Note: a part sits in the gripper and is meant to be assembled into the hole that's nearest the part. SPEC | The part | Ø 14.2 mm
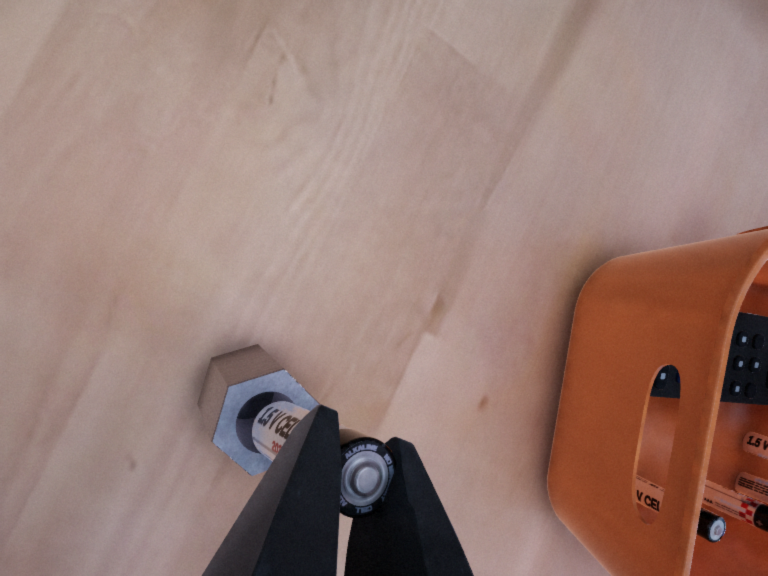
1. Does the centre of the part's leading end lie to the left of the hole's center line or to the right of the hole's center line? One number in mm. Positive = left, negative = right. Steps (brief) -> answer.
Leading end at (278, 429), hole at (268, 422)
Gap along the axis ≈ 8.6 mm
Pushed straight in, it lands at (271, 418)
Its miss has a component of 3.5 px right
Scale that way ≈ 3.78 px/mm
Offset = 3.5 / 3.78 = 0.9 mm
Final answer: -0.9
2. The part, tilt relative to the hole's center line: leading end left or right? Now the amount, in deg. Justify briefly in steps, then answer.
Leading end at (278, 429)
50 mm back along its center line: (367, 479)
If it were straight, that would be at (346, 521)
The difference has a component of 23.0 px right
At about 5.47 px/mm, that's 23.0 / 5.47 = 4.2 mm
Its rear end leans asin(4.2 / 50) = 5° that way, so its leading end points left
Final answer: left, 5 degrees
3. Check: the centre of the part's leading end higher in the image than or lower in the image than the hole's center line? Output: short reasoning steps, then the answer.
Leading end at (278, 429), hole at (268, 422)
Gap along the axis ≈ 8.6 mm
Pushed straight in, it lands at (271, 418)
Its miss has a component of 3.6 px toward the top of the picture
Scale that way ≈ 3.65 px/mm
Offset = 3.6 / 3.65 = 1.0 mm
Final answer: higher
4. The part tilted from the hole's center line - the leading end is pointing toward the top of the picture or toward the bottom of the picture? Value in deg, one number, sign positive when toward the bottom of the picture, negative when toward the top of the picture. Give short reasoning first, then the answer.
Leading end at (278, 429)
50 mm back along its center line: (367, 479)
If it were straight, that would be at (346, 521)
The difference has a component of 36.0 px toward the top of the picture
At about 5.47 px/mm, that's 36.0 / 5.47 = 6.6 mm
Its rear end leans asin(6.6 / 50) = 8° that way, so its leading end points toward the bottom of the picture
Final answer: +8
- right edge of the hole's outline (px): (299, 418)
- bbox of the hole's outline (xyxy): [235, 391, 299, 453]
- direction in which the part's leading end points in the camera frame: [-0.47, 0.04, 0.88]
